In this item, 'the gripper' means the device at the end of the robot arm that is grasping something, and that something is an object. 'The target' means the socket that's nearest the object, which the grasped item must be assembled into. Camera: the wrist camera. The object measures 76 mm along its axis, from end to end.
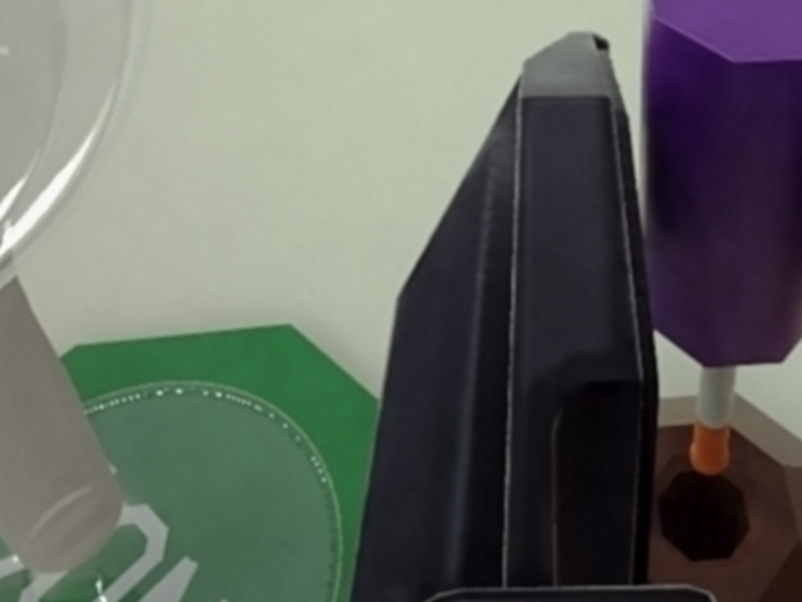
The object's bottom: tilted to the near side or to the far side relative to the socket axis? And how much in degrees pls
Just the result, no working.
Far side, 1°

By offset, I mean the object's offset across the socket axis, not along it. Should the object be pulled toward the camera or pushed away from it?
pulled

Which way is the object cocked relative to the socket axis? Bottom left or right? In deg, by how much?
0°

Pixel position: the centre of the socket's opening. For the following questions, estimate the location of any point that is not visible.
(704, 507)

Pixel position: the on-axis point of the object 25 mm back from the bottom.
(721, 347)

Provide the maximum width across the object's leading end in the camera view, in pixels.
36 px

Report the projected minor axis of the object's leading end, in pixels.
33 px

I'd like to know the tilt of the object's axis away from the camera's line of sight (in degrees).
27°

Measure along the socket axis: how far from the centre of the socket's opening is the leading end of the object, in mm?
7 mm

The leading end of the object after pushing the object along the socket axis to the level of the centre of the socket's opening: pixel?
(704, 492)

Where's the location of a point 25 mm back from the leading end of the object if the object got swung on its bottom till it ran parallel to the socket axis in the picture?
(721, 344)
